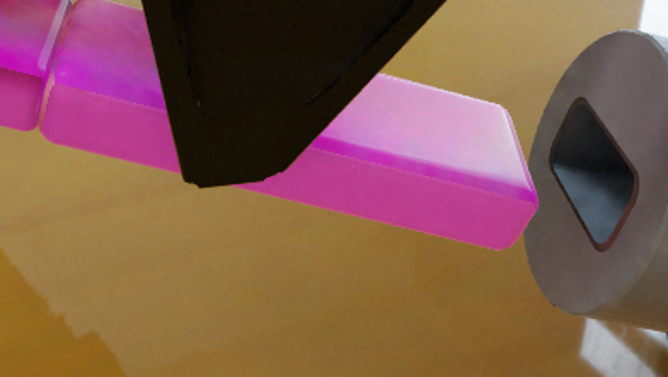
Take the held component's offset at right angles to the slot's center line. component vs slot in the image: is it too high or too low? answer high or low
low
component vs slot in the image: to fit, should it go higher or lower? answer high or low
high
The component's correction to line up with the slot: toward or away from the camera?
Away
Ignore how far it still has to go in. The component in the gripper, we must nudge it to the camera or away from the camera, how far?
Away from the camera, 2 mm.
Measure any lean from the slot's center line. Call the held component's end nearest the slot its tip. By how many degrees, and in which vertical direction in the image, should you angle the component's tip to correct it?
2° up
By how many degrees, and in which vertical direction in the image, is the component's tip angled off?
2° down
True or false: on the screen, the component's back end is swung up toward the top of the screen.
True
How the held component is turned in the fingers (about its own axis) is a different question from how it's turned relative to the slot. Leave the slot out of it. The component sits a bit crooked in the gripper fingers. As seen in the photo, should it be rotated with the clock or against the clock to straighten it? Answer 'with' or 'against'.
against
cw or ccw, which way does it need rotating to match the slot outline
ccw
